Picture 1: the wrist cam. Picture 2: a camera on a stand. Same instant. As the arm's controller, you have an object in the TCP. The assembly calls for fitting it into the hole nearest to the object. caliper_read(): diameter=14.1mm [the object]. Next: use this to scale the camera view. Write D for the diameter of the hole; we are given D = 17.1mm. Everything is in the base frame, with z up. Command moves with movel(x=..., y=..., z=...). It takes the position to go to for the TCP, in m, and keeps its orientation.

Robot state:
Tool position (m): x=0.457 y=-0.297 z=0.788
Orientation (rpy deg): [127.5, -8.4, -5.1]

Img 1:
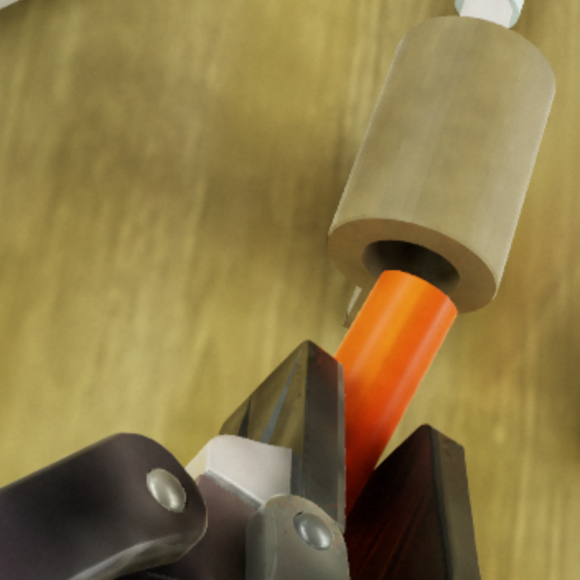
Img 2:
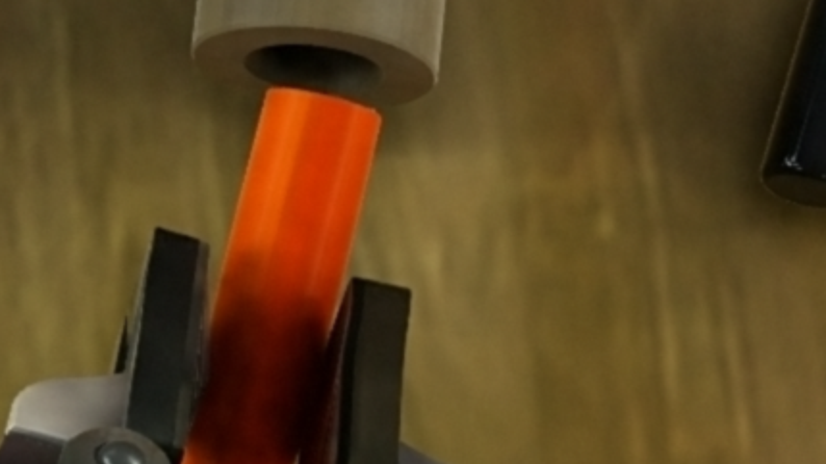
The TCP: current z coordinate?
0.788 m
